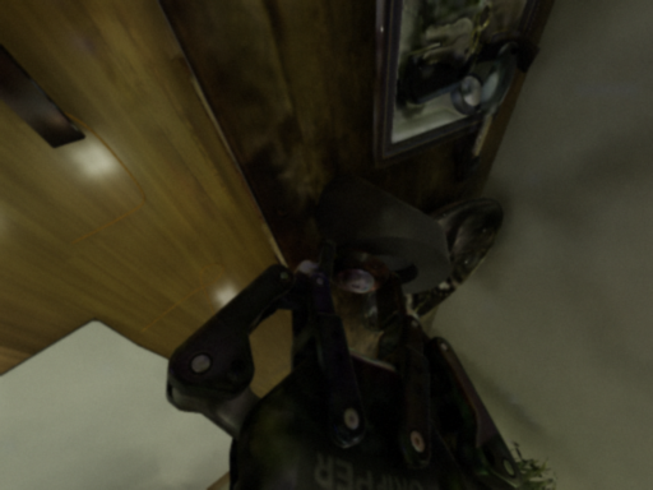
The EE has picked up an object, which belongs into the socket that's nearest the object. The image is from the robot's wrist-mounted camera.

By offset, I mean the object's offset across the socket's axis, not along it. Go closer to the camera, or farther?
Farther.
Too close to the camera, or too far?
Too close.
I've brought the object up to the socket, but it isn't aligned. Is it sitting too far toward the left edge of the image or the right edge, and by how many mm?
The left edge, 21.6 mm
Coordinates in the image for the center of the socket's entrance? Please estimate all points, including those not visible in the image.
(384, 272)
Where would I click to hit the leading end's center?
(357, 256)
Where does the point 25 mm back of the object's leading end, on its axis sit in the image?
(351, 286)
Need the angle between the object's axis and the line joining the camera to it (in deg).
57°
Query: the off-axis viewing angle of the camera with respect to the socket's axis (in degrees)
62°
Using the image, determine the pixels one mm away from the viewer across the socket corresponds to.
0.6
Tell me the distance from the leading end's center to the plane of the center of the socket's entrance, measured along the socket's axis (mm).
2.2 mm
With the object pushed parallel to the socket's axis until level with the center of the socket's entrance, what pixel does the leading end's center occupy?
(357, 254)
